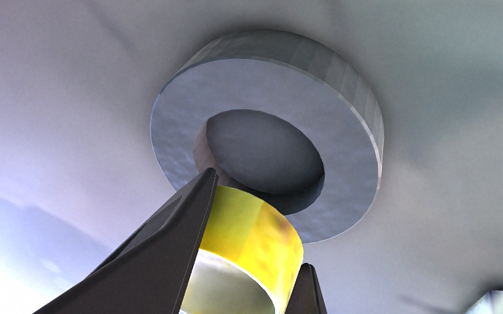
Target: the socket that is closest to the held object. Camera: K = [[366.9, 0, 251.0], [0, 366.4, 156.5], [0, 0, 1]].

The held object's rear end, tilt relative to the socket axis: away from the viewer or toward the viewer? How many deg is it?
1.1° away
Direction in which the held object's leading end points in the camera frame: [0.32, -0.63, 0.71]
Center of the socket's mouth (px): [255, 168]
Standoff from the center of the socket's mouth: 22 mm
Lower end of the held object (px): [234, 234]
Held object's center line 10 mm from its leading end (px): [220, 265]
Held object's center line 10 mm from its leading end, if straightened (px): [220, 265]
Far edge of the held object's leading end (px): [219, 266]
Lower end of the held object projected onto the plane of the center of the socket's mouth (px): [257, 181]

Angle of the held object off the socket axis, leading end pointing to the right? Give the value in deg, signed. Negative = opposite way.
0.5
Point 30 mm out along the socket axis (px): [219, 246]

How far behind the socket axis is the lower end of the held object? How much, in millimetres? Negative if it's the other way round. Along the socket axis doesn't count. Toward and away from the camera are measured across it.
5

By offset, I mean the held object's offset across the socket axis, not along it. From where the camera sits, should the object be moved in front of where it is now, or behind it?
in front
